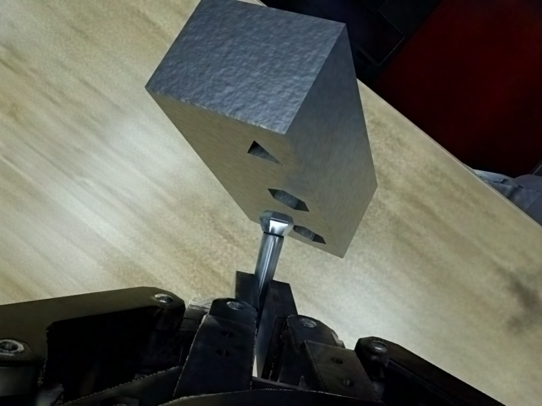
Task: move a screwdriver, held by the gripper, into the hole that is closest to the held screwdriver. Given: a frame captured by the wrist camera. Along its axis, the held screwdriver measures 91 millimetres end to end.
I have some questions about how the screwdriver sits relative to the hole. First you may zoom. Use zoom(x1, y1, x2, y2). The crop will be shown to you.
zoom(170, 130, 360, 320)
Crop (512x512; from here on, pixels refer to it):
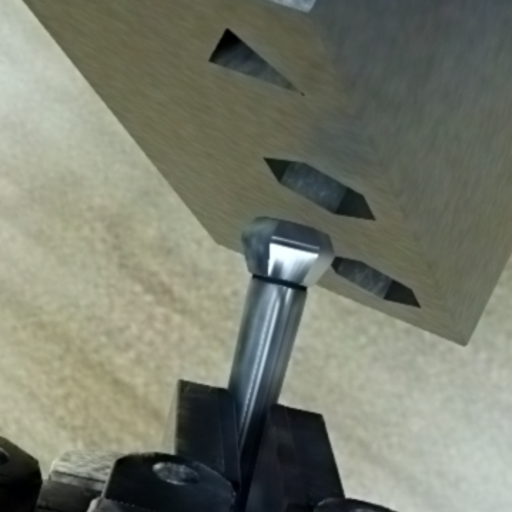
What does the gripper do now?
Tilt the screwdriver's tail end 14.3° left and 10.5° to the near side, pivoting on its leading end. Move the screwdriver 0.005 m to the far side. Then slide it straight in.
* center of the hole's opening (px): (319, 189)
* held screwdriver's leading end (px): (293, 223)
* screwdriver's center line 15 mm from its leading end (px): (266, 338)
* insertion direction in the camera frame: [0.46, -0.85, 0.25]
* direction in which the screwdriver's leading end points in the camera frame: [0.23, -0.97, 0.08]
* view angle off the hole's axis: 74.1°
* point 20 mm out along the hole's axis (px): (249, 322)
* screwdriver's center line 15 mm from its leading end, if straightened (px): (239, 327)
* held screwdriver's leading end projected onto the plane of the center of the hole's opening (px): (318, 176)
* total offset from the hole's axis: 0.005 m
